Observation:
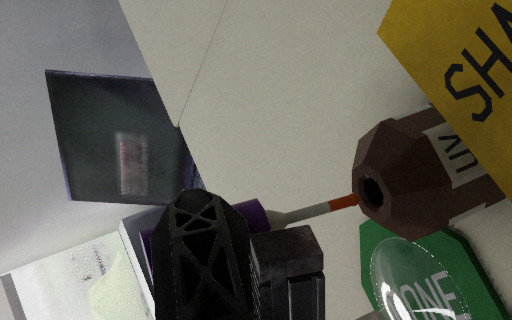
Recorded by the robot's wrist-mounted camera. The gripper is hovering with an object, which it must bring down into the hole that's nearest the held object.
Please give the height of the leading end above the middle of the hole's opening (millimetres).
7.5 mm
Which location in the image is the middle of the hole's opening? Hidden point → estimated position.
[370, 193]
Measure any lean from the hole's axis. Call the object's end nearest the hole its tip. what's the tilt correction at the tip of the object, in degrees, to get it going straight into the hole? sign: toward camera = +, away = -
-8°
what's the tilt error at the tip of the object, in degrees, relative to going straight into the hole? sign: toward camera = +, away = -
+8°
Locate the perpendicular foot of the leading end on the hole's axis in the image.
[354, 200]
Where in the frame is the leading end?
[358, 198]
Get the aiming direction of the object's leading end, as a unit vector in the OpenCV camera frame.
[0.94, -0.24, 0.25]
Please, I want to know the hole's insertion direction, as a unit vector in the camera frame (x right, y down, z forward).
[0.87, -0.31, 0.39]
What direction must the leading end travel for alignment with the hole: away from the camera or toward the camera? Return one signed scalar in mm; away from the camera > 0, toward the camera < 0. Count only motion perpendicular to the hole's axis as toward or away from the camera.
3.8
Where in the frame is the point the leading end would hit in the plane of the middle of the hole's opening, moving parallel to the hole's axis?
[375, 190]
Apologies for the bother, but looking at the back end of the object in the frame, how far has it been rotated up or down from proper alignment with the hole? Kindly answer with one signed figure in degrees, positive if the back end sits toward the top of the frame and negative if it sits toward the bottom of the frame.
+6°
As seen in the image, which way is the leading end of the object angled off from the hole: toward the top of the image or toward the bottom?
bottom
